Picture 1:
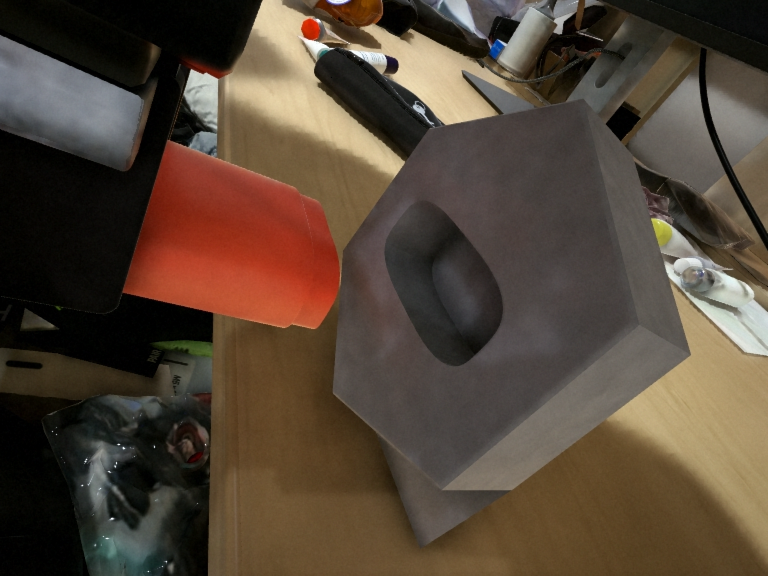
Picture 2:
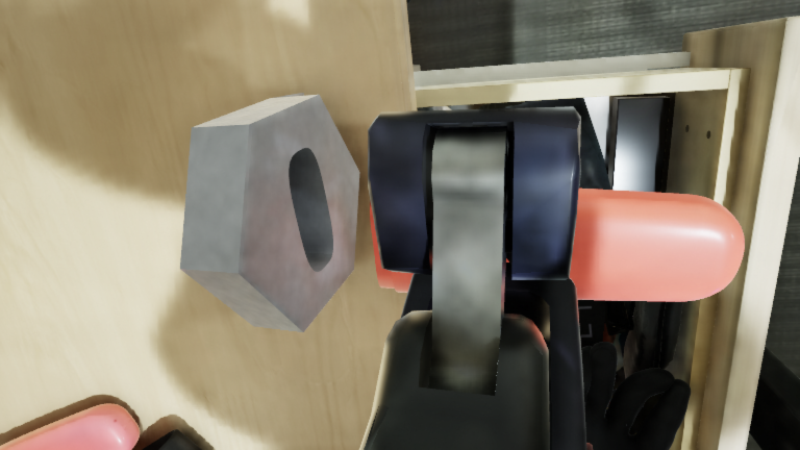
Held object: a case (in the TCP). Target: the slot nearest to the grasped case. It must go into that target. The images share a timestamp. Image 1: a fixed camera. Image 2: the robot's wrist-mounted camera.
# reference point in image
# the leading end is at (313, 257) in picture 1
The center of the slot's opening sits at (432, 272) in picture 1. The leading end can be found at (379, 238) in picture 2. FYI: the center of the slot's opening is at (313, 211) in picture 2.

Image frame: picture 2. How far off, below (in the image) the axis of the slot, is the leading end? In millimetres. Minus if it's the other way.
9
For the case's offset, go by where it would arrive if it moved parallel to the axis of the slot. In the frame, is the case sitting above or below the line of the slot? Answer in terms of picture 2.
Below
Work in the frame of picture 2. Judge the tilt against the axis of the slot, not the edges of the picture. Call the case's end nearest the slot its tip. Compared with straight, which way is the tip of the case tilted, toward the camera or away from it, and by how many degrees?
Toward the camera, 6°
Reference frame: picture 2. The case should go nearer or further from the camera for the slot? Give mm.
Nearer, 23 mm.
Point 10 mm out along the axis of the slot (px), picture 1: (397, 257)
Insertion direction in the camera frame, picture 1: [0.76, 0.29, 0.58]
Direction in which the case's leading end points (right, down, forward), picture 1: [0.83, 0.24, 0.50]
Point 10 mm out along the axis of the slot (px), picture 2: (338, 212)
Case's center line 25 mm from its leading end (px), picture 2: (445, 240)
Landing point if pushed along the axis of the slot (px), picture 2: (343, 236)
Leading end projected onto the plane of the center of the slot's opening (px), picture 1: (365, 277)
